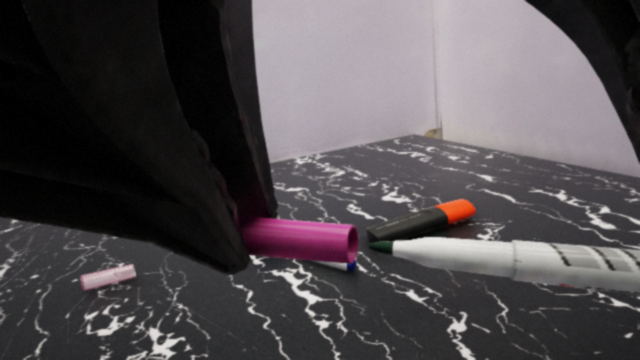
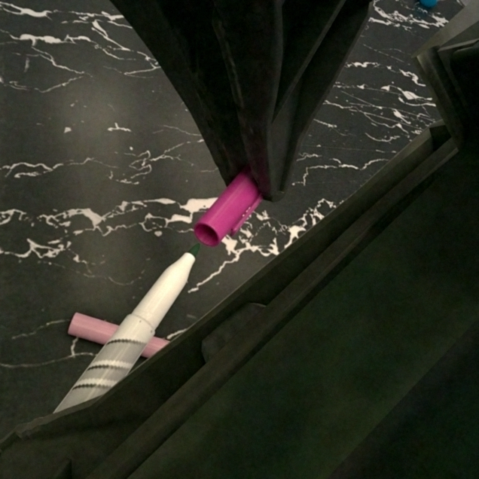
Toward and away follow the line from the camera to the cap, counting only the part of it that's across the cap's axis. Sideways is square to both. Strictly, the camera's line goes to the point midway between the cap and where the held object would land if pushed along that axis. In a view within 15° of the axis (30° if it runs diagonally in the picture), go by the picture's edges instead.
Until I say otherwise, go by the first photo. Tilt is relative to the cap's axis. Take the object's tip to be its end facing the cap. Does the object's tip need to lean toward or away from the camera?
It needs to lean away from the camera.
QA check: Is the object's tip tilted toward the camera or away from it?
The tip is tilted 4° toward the camera.
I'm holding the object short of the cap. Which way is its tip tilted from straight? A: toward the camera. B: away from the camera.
A
